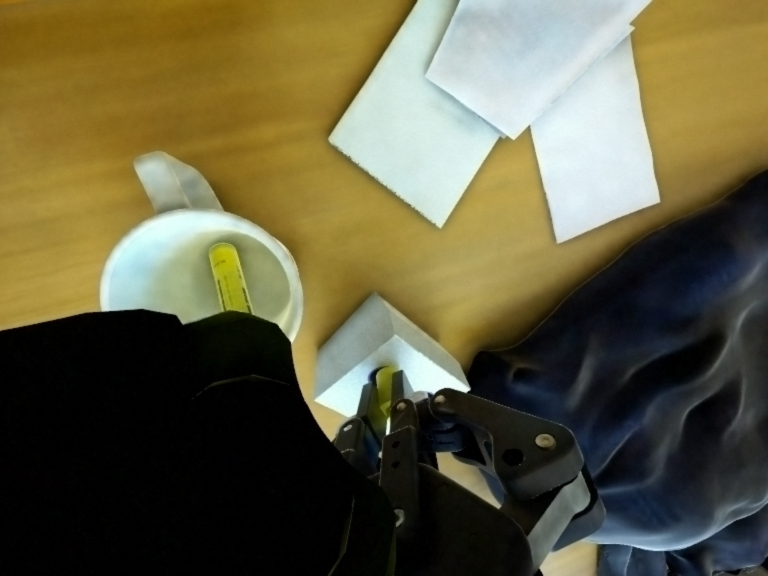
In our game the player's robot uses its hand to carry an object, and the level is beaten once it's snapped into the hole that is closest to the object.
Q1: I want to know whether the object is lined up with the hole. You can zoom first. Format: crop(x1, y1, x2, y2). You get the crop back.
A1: crop(350, 330, 450, 430)
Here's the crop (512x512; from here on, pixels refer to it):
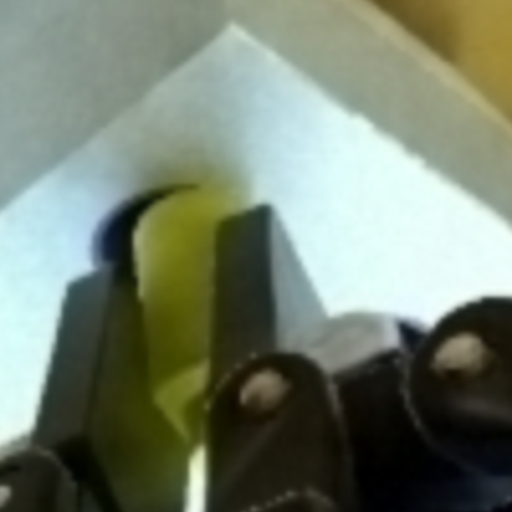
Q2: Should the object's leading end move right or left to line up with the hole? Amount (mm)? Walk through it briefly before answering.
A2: Leading end at (195, 231), hole at (170, 242)
Gap along the axis ≈ 3.4 mm
Pushed straight in, it lands at (192, 210)
Its miss has a component of 26.5 px right
Scale that way ≈ 7.64 px/mm
Offset = 26.5 / 7.64 = 3.5 mm
Answer: Left, 3.5 mm
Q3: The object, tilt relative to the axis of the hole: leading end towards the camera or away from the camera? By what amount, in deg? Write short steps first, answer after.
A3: If it were straight, the object would be seen about 50° from end-on
It's seen about 49° from end-on
Its rear end leans 50 - 49 = 1° towards the camera, so its leading end points away from the camera
Answer: Away, 1°
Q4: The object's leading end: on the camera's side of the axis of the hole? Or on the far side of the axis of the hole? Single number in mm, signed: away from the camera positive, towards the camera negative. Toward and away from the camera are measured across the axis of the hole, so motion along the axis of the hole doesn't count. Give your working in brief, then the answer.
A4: Leading end at (195, 231), hole at (170, 242)
Gap along the axis ≈ 3.4 mm
Pushed straight in, it lands at (192, 210)
Its miss has a component of 27.8 px towards the camera
Scale that way ≈ 5.16 px/mm
Offset = 27.8 / 5.16 = 5.4 mm
Answer: -5.4
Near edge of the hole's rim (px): (162, 194)
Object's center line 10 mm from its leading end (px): (206, 295)
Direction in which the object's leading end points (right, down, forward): [-0.12, -0.53, 0.84]
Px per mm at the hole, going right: 7.6
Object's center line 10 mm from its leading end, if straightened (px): (207, 295)
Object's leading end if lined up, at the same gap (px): (174, 263)
